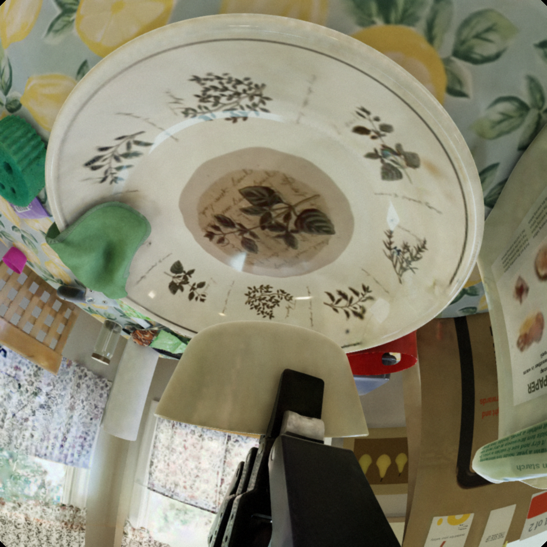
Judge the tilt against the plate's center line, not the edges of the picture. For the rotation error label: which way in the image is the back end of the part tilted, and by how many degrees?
Right, 3°
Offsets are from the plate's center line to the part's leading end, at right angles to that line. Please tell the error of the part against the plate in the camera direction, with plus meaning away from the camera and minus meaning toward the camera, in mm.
+27.2 mm
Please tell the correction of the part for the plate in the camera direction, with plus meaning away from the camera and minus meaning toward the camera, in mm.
-27.2 mm
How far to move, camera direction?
27.2 mm toward the camera.
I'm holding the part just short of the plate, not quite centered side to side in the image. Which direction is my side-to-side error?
Rightward.
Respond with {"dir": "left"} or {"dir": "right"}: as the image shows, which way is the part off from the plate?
{"dir": "right"}
